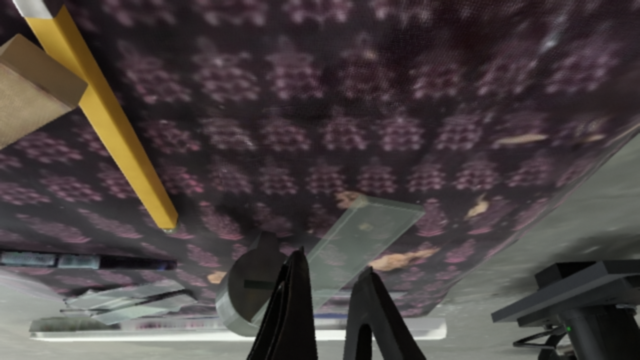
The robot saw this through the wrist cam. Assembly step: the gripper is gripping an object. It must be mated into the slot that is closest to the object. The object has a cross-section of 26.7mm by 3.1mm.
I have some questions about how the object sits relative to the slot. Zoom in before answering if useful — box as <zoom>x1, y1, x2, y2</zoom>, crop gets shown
<zoom>200, 180, 380, 360</zoom>
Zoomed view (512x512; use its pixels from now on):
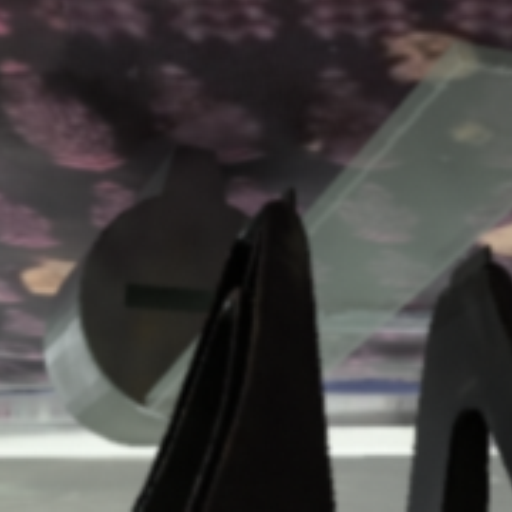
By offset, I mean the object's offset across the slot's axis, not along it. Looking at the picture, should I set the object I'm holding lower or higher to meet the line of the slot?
higher
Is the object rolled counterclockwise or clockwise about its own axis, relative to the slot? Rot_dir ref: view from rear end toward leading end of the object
counterclockwise
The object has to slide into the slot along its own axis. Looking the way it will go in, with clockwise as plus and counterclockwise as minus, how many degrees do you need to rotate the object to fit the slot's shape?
+3.3°
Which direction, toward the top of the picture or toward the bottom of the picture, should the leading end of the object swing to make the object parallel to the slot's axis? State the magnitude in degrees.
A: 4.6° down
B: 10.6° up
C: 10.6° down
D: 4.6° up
B
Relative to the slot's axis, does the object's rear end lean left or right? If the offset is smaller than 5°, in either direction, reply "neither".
neither
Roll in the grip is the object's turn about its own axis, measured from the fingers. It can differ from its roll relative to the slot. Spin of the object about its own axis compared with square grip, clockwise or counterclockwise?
counterclockwise
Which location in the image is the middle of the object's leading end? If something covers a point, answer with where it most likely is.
(216, 405)
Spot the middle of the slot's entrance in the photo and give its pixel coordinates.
(192, 300)
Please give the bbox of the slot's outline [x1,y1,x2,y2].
[124, 283, 256, 316]
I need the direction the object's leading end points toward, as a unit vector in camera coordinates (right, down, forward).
[-0.45, 0.63, 0.63]
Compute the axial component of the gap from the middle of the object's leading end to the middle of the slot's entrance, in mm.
18.2 mm
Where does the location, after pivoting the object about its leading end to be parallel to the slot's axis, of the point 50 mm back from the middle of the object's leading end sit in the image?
(334, 340)
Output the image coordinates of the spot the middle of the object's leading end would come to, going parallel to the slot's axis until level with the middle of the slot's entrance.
(185, 422)
